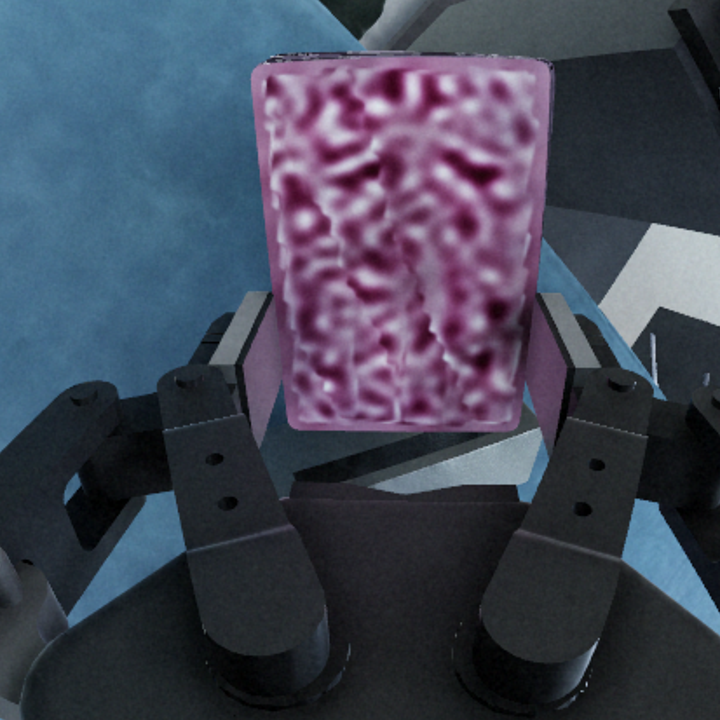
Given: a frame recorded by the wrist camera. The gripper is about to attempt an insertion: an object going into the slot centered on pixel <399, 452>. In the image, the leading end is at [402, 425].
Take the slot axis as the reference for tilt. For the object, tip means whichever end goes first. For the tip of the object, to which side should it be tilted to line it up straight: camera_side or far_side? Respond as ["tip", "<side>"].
["tip", "far_side"]

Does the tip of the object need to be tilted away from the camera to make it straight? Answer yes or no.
yes

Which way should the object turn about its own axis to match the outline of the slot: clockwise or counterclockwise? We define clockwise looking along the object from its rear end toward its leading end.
Counterclockwise

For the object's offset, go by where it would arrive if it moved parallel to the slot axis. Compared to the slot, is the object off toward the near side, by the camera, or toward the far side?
Toward the near side, 6 mm.

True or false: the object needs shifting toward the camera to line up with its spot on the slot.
False

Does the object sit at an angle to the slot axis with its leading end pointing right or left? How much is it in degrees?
4 degrees right

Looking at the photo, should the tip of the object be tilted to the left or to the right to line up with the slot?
To the left.
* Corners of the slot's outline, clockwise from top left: [290, 473], [482, 413], [496, 431], [301, 494]
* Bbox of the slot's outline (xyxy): [290, 413, 496, 494]
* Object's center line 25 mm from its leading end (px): [405, 341]
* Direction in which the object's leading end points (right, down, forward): [0.05, 0.85, 0.53]
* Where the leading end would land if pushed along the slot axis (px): [397, 466]
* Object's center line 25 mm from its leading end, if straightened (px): [411, 348]
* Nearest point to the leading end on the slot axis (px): [404, 411]
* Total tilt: 7 degrees
